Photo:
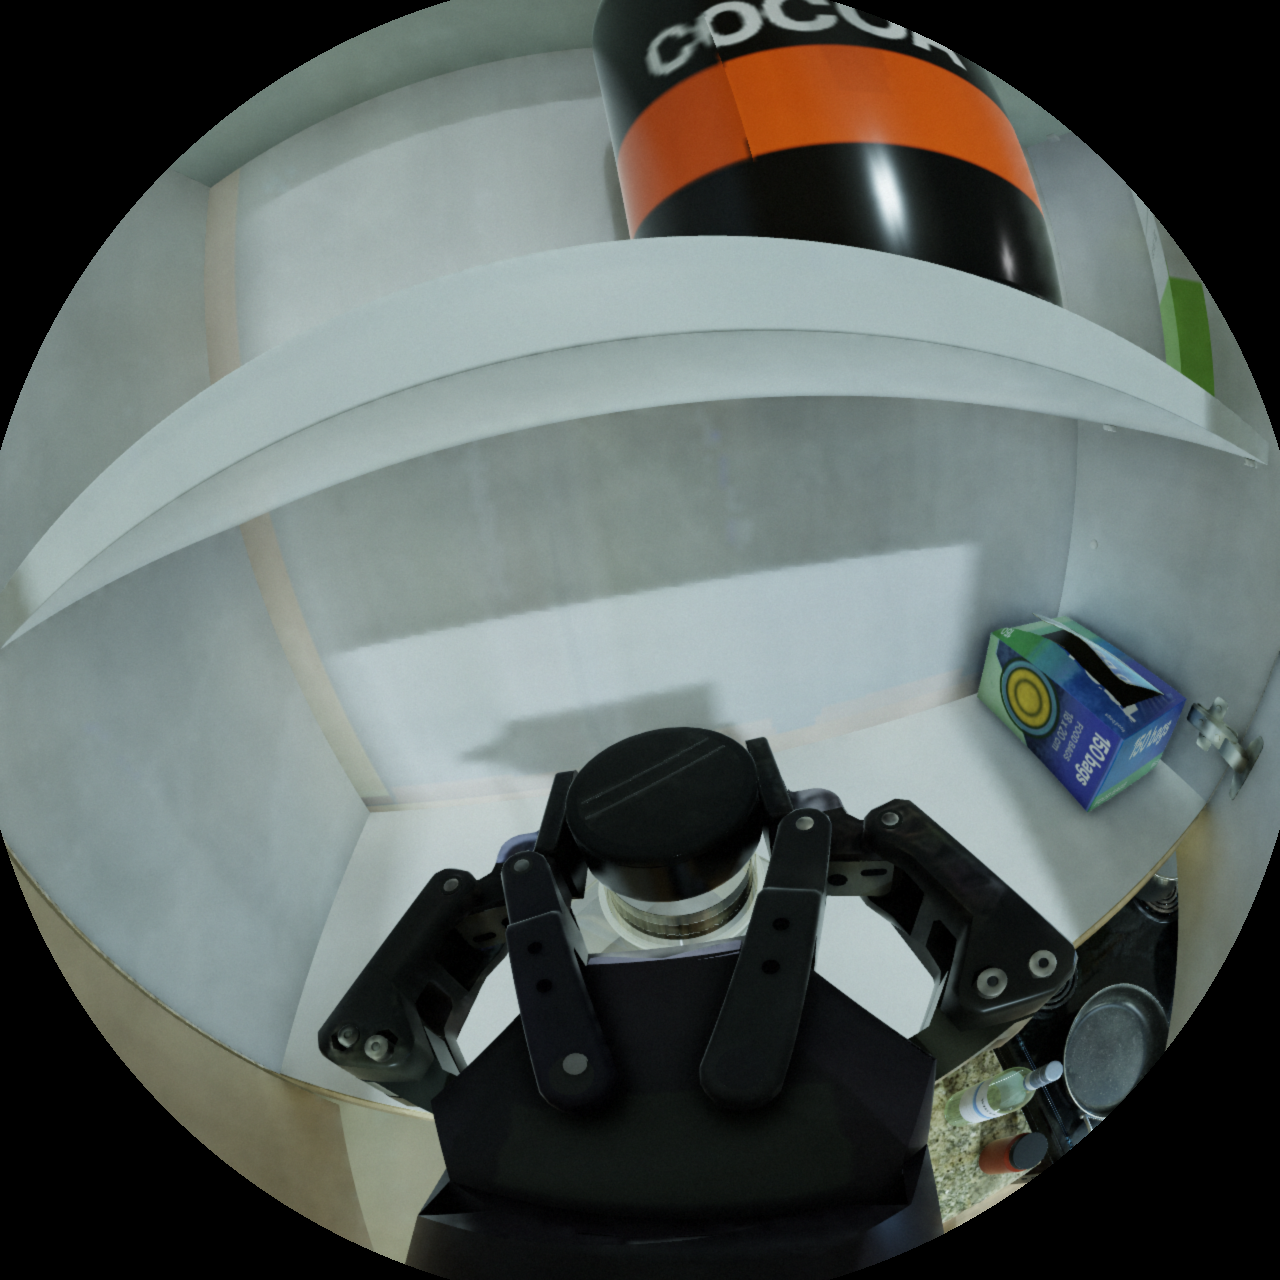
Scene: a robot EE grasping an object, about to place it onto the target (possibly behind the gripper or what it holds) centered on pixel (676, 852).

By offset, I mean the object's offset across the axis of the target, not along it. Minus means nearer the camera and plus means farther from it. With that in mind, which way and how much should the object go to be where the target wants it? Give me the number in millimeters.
-2.5 mm
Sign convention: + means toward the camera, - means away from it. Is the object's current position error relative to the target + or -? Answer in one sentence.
The error is -.
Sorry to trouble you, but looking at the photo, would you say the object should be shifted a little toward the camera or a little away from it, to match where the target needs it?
toward
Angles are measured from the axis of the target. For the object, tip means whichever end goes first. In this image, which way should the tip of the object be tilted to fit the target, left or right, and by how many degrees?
Left, 4 degrees
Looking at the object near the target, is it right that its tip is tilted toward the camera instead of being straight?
Yes
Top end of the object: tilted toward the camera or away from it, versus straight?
Away
